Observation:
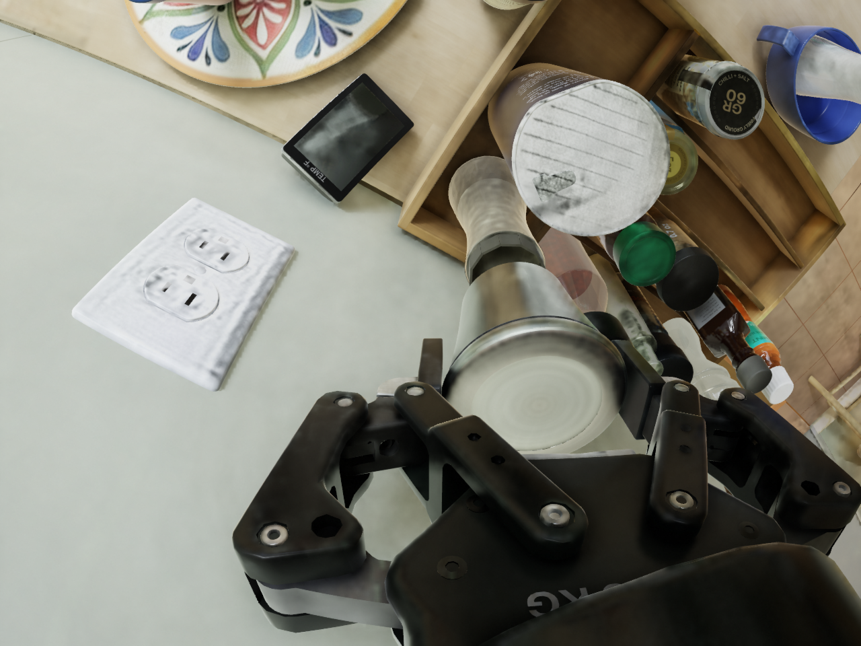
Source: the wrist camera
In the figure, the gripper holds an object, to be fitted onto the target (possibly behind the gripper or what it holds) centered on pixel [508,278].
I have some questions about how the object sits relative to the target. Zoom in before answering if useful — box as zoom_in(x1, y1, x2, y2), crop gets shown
zoom_in(310, 140, 690, 520)
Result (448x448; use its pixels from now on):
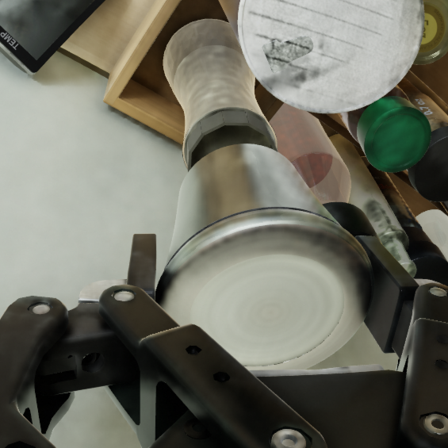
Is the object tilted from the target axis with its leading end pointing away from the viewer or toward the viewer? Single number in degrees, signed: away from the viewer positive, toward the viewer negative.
+2
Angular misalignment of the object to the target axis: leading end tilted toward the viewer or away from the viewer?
away
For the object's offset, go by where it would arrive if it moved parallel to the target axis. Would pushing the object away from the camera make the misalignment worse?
No
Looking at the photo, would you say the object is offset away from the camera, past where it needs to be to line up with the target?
No
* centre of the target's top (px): (233, 163)
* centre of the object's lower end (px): (241, 200)
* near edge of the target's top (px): (224, 122)
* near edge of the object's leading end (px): (228, 145)
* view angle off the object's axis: 33 degrees
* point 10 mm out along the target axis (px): (235, 174)
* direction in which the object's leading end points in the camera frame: [0.03, -0.56, 0.83]
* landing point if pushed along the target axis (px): (227, 137)
